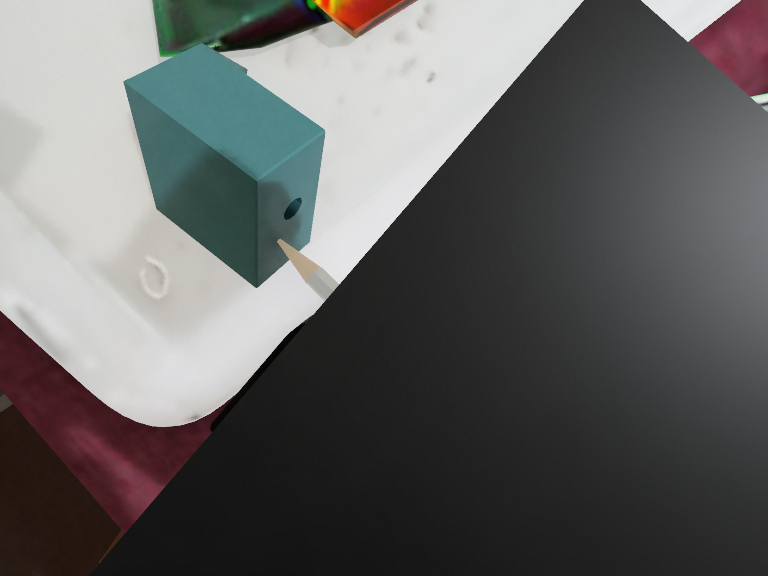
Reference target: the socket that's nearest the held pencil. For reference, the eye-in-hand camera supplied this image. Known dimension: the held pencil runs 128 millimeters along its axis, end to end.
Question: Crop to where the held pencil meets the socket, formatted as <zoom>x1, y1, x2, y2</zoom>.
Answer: <zoom>240, 180, 360, 300</zoom>
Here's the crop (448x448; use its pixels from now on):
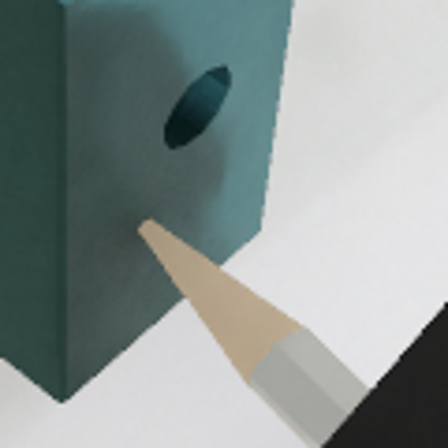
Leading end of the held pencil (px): (145, 225)
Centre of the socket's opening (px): (197, 107)
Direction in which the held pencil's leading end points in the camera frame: [-0.71, -0.68, 0.17]
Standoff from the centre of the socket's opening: 0.2 mm
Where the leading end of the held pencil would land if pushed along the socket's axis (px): (143, 224)
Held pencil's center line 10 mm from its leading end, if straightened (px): (251, 306)
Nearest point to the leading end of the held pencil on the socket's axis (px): (199, 109)

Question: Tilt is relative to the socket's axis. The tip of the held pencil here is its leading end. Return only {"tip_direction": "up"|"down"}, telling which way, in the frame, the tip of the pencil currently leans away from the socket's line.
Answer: {"tip_direction": "up"}

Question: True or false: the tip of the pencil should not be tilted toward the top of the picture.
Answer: True

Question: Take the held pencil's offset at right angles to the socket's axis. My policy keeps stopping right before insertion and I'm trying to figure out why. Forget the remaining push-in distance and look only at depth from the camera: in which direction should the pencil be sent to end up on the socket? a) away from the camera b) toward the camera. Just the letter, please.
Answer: b

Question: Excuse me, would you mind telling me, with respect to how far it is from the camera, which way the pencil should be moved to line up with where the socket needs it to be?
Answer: Nearer the camera
